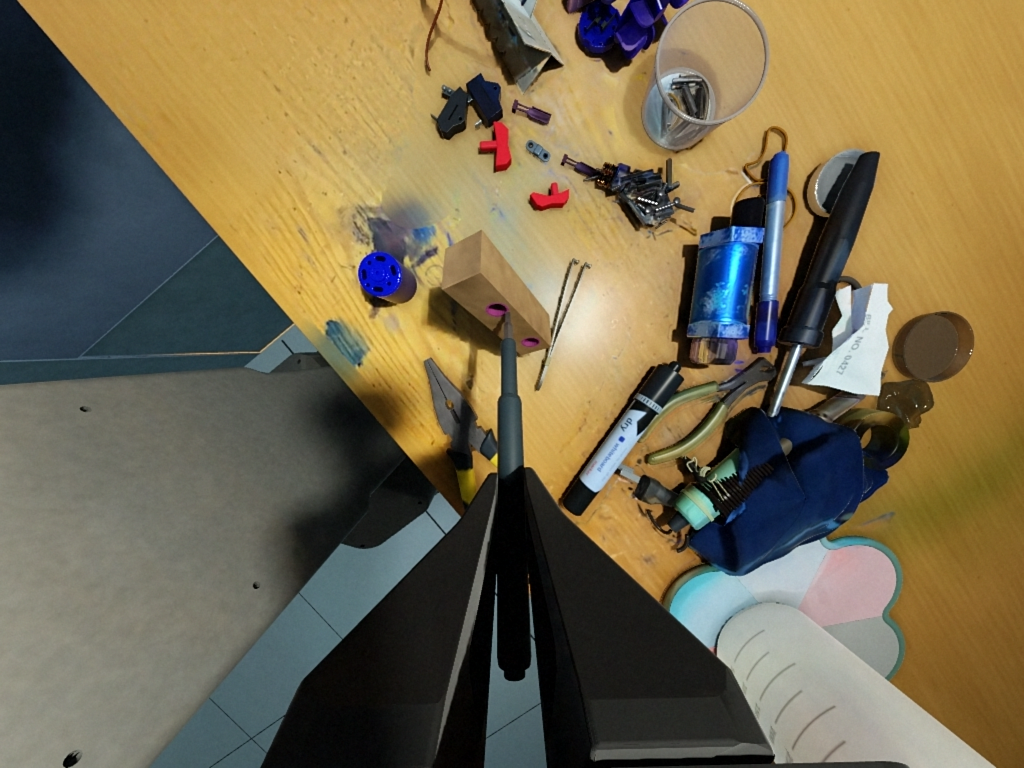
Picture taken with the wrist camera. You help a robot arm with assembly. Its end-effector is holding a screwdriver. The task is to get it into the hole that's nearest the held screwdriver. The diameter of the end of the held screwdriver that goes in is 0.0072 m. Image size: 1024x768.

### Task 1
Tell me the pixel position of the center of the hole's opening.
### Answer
(497, 309)
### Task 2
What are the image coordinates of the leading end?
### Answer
(507, 312)
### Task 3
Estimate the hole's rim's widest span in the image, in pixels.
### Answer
19
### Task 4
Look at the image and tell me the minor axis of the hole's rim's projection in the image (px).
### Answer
12
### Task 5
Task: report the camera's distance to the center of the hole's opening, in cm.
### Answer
15.2 cm
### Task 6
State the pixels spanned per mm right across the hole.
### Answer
2.0
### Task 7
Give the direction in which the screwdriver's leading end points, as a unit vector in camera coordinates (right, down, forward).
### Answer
[-0.02, -0.90, 0.44]
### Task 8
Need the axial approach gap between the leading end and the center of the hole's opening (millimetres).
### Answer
1
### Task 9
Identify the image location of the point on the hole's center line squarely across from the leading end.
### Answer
(497, 312)
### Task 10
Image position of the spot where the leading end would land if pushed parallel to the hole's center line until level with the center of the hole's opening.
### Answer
(507, 310)
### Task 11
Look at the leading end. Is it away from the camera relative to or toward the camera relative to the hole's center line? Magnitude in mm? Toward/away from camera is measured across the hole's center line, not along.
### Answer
0 mm
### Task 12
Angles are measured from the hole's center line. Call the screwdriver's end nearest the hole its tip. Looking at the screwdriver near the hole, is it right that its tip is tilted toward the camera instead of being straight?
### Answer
No
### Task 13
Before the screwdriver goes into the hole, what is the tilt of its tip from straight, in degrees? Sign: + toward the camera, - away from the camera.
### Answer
-4°
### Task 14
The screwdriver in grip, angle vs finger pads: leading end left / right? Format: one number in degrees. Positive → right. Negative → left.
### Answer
0
